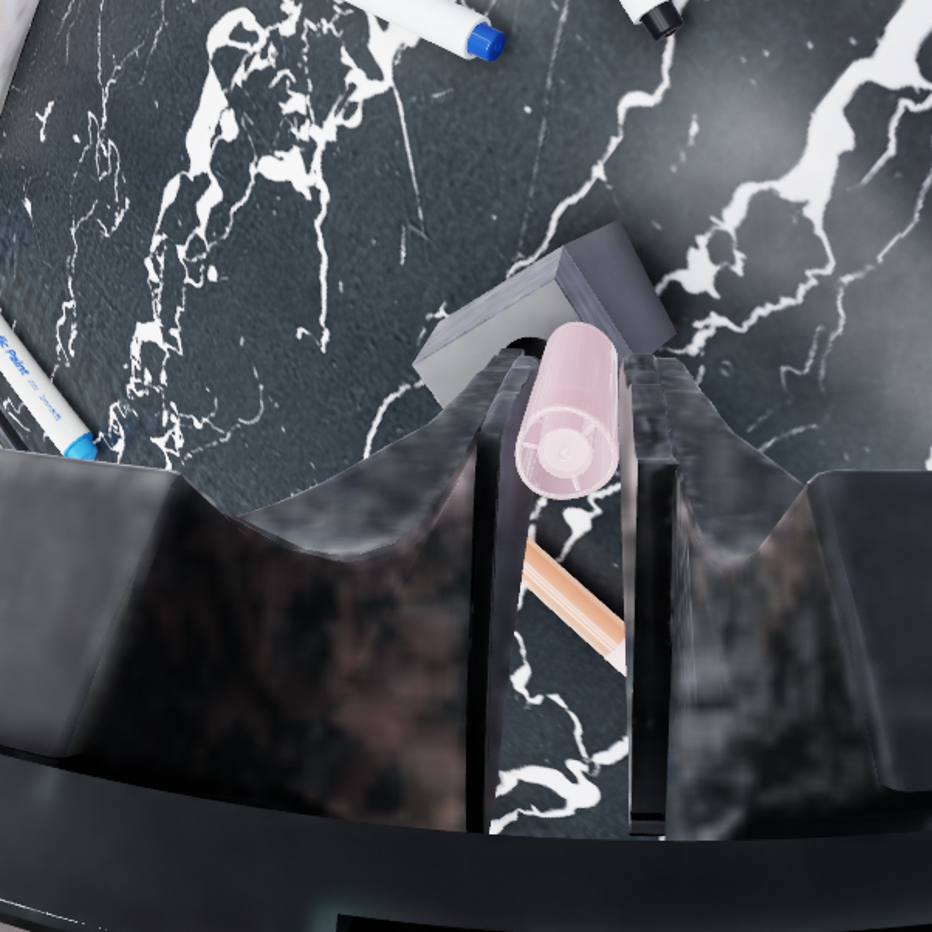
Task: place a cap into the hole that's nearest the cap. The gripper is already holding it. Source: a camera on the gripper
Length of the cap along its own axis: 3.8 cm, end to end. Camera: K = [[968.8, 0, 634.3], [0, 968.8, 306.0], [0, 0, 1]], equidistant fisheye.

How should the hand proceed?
Move the cap 6.6 mm to the left and 5.6 mm away from the viewer. Then push it straight in.
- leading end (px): (579, 357)
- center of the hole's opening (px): (534, 377)
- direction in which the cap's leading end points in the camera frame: [-0.01, -0.26, 0.97]
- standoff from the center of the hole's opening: 2.5 mm
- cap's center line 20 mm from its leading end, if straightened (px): (574, 401)
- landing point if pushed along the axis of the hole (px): (580, 352)
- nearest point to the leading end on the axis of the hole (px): (532, 382)
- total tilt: 1 degree
